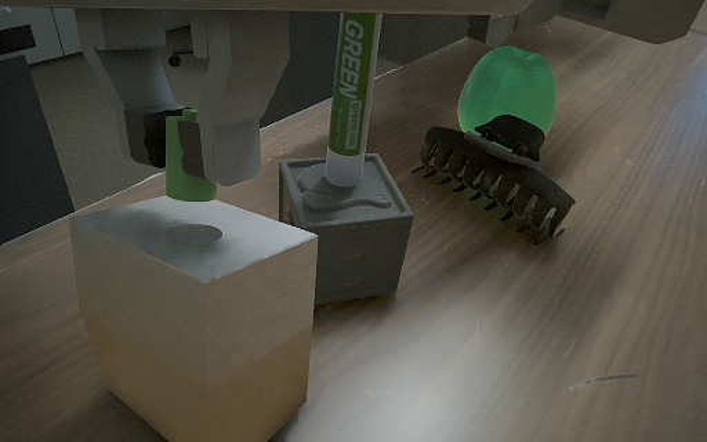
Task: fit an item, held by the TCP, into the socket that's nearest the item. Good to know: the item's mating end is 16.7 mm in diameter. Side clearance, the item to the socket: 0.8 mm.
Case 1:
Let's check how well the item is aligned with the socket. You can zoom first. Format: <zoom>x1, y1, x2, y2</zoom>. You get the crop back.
<zoom>60, 70, 280, 290</zoom>
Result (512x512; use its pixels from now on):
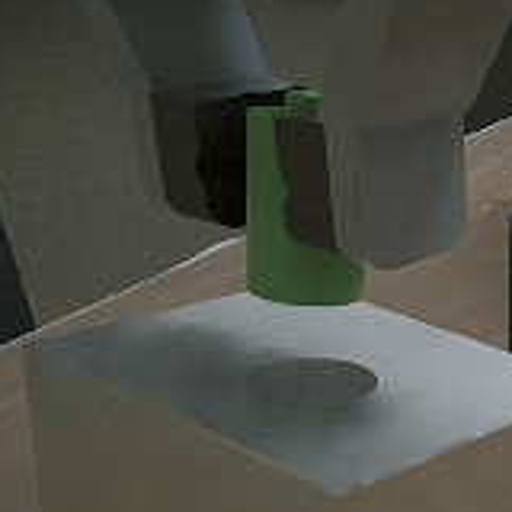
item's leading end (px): (305, 292)
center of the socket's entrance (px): (309, 381)
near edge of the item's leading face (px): (306, 307)
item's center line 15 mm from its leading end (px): (312, 184)
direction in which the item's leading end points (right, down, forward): [-0.14, 0.95, 0.26]
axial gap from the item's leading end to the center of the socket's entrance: 10.6 mm
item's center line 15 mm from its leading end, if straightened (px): (302, 185)
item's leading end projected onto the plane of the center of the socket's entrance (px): (307, 365)
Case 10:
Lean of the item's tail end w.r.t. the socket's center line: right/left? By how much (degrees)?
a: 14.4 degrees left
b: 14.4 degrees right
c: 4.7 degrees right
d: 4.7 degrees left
c
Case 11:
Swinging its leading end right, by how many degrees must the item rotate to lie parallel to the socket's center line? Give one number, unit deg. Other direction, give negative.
4.7
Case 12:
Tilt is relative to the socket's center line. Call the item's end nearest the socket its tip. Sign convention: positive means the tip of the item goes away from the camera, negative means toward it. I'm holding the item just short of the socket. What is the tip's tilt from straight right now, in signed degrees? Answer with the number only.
-3.5
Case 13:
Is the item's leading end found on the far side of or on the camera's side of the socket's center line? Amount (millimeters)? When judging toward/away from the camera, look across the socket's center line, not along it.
6.4 mm to the far side
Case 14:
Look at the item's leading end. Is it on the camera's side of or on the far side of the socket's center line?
far side
